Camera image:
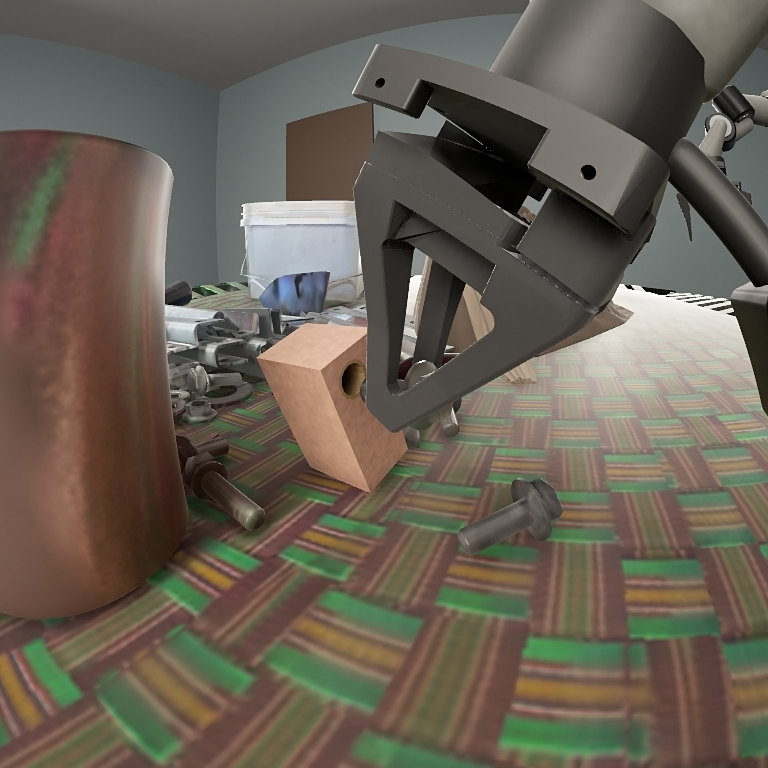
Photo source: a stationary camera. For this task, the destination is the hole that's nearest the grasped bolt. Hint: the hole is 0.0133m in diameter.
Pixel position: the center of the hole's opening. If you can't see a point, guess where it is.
(353, 379)

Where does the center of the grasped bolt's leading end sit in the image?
(366, 390)

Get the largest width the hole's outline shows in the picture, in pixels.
34 px

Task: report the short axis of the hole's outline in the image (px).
22 px

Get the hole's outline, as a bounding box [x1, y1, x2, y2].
[341, 362, 364, 396]

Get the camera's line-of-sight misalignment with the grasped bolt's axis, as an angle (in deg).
49°

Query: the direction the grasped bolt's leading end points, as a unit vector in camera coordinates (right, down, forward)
[-0.78, -0.06, 0.63]

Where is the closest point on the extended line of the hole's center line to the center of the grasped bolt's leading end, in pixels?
(356, 380)

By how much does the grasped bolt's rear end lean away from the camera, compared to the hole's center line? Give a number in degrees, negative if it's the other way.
-2

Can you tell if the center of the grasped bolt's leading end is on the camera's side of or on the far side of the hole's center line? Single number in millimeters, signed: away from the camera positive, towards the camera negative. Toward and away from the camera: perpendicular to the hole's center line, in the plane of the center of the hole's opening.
7.0

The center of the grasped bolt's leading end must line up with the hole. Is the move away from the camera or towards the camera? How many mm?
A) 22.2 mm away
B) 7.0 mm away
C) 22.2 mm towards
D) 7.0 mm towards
D
